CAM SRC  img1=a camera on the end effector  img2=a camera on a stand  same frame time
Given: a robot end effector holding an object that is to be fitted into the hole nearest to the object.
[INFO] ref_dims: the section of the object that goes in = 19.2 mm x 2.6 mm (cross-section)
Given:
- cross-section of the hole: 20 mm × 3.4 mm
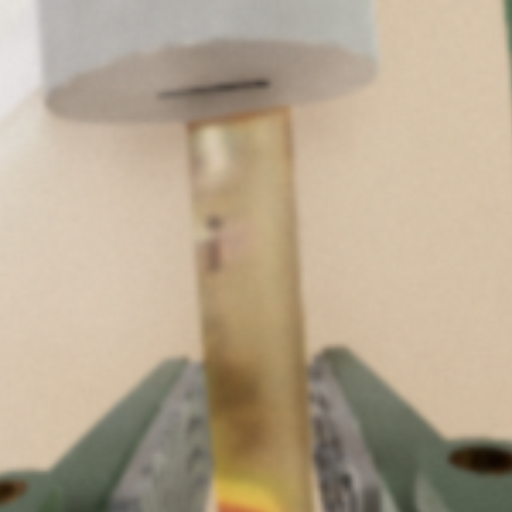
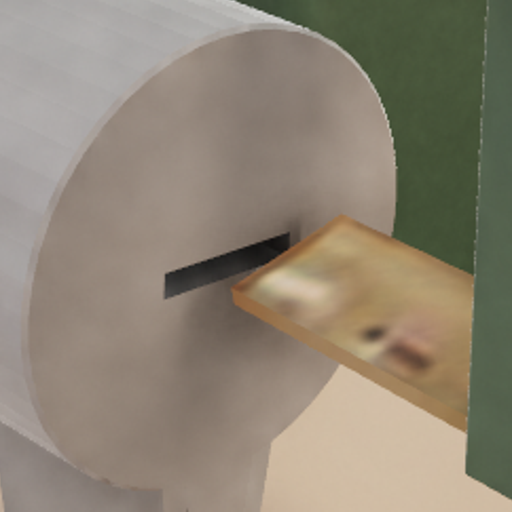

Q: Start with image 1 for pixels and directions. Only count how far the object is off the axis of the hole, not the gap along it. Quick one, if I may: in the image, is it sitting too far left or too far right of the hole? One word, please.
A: right
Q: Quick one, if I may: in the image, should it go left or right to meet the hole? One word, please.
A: left
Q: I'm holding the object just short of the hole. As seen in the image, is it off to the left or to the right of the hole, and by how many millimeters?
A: To the right, 4.2 mm
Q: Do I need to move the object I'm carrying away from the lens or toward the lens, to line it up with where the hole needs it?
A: I need to move it away from the lens.
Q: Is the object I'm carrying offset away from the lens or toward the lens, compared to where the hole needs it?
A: It's offset toward the lens.
